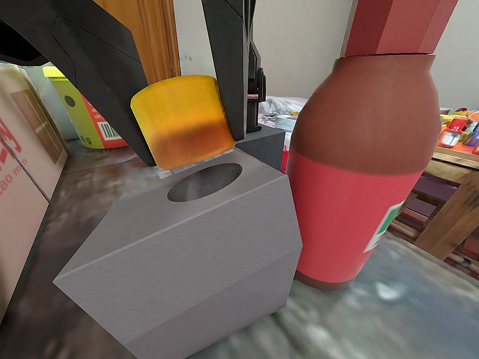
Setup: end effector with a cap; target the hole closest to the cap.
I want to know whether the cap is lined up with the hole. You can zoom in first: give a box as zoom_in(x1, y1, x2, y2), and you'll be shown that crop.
zoom_in(110, 40, 290, 220)
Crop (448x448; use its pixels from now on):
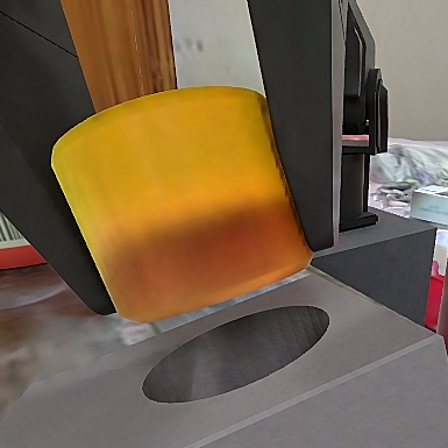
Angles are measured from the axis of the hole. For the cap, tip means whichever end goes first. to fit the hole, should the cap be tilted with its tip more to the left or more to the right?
right
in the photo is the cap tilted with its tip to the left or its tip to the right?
left
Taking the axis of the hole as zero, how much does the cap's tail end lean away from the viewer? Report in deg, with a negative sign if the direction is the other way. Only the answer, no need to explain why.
7
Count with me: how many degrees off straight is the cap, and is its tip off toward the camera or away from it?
7 degrees, toward the camera.
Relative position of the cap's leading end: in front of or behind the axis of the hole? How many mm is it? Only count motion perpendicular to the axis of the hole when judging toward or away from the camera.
In front, 0.6 mm
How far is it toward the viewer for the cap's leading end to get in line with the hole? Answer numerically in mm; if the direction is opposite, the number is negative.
-0.6
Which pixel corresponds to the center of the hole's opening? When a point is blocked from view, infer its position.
(237, 346)
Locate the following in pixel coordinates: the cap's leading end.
(225, 291)
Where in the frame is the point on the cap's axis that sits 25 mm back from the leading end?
(168, 139)
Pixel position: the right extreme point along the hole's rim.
(325, 311)
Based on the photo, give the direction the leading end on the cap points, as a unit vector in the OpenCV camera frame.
[0.29, 0.92, 0.26]
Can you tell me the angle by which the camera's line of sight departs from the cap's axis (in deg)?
86°
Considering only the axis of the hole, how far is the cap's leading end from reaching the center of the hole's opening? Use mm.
10.2 mm
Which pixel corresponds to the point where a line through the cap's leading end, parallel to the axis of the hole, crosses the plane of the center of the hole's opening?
(246, 343)
